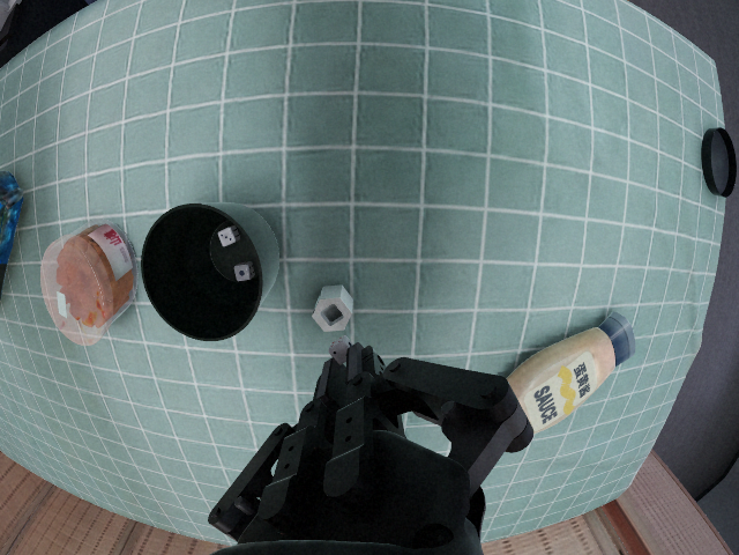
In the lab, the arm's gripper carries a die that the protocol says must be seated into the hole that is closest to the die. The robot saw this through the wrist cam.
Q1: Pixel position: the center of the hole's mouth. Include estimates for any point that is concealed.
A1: (331, 315)
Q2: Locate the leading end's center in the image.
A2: (343, 346)
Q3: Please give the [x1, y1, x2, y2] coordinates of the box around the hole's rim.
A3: [318, 302, 344, 327]
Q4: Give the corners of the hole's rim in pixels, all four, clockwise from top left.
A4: (318, 313), (333, 302), (344, 317), (330, 327)
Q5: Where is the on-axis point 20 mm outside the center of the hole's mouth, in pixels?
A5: (329, 328)
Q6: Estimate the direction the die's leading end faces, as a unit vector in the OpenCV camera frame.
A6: [0.03, -0.19, 0.98]
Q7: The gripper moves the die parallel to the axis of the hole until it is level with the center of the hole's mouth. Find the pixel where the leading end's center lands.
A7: (344, 325)
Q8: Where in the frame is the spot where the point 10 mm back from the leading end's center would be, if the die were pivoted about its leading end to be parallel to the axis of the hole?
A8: (342, 354)
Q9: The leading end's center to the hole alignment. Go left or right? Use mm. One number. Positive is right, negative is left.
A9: -9.4
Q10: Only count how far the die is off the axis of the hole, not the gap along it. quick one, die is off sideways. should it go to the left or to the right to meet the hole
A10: to the left
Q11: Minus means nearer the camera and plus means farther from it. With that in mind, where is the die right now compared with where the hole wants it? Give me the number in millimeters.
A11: +6.2 mm
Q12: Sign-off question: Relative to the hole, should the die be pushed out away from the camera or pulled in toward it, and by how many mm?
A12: In toward the camera, 6.2 mm
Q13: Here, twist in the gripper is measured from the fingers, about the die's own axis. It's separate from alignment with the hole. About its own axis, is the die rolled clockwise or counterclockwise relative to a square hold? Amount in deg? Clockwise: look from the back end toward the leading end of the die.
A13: Clockwise, 1°
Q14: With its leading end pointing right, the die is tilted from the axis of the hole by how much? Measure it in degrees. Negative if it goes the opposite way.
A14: +4
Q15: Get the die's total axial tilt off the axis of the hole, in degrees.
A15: 6°
